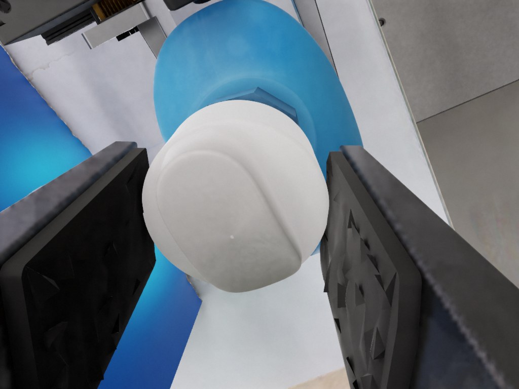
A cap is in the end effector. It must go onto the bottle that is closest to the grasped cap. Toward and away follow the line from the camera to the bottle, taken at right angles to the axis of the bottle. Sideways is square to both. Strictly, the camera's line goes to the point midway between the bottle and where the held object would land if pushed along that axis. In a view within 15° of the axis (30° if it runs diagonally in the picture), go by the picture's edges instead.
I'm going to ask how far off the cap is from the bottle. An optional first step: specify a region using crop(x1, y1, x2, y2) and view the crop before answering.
crop(130, 40, 390, 300)
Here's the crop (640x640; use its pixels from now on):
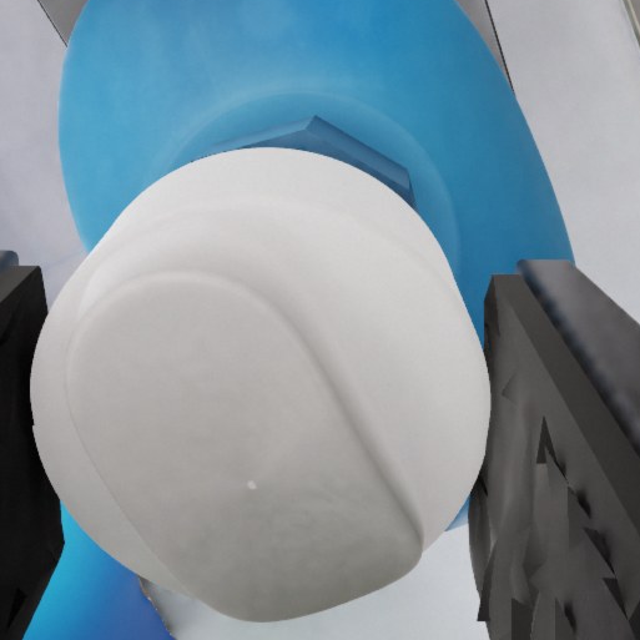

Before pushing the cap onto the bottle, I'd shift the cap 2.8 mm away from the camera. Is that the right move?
Not yet. That move goes the wrong way. Swing the cap's rear end 5° left and 4° toward the camera, pivoting on its leading end. Shift the cap 2.8 mm toward the camera. Then slide it straight on.
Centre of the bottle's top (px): (287, 281)
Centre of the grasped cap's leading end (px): (271, 336)
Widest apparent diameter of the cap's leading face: 379 px
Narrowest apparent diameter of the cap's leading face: 349 px
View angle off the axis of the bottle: 15°
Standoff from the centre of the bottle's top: 7.8 mm
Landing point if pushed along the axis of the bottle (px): (281, 311)
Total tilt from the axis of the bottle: 6°
